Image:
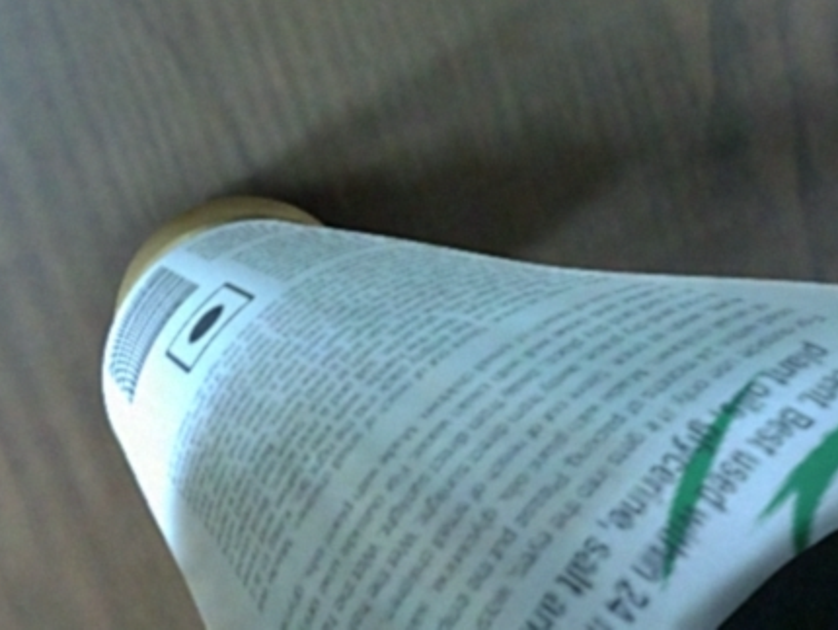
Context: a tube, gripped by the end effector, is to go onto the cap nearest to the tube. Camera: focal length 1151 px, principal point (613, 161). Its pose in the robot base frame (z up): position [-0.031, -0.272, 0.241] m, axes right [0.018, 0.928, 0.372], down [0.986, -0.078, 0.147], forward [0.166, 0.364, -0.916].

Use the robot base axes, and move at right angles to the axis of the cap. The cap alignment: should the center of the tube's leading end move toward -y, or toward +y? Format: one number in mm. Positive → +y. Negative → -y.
0.5
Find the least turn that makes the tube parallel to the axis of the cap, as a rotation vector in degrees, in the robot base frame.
[11, 7, 0]
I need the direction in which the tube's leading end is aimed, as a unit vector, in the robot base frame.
[0.12, -0.18, -0.98]
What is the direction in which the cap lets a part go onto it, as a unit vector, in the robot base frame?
[0.00, 0.00, -1.00]
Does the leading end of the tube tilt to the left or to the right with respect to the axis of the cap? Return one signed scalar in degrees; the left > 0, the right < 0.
11.7
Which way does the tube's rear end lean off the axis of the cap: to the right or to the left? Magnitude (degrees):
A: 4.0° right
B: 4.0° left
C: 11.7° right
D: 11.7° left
C
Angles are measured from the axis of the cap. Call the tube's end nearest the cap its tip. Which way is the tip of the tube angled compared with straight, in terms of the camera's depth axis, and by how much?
Away from the camera, 5.1°
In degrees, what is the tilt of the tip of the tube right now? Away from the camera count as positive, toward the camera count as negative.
+5.1°
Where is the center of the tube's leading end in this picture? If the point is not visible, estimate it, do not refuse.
(254, 359)
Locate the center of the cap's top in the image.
(252, 343)
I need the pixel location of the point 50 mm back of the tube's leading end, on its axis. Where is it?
(350, 415)
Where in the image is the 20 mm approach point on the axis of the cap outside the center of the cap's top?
(262, 378)
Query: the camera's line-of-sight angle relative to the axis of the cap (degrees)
17.6°
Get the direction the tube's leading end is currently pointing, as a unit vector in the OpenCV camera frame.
[-0.53, -0.01, 0.85]
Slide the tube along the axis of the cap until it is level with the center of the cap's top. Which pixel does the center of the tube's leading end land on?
(248, 341)
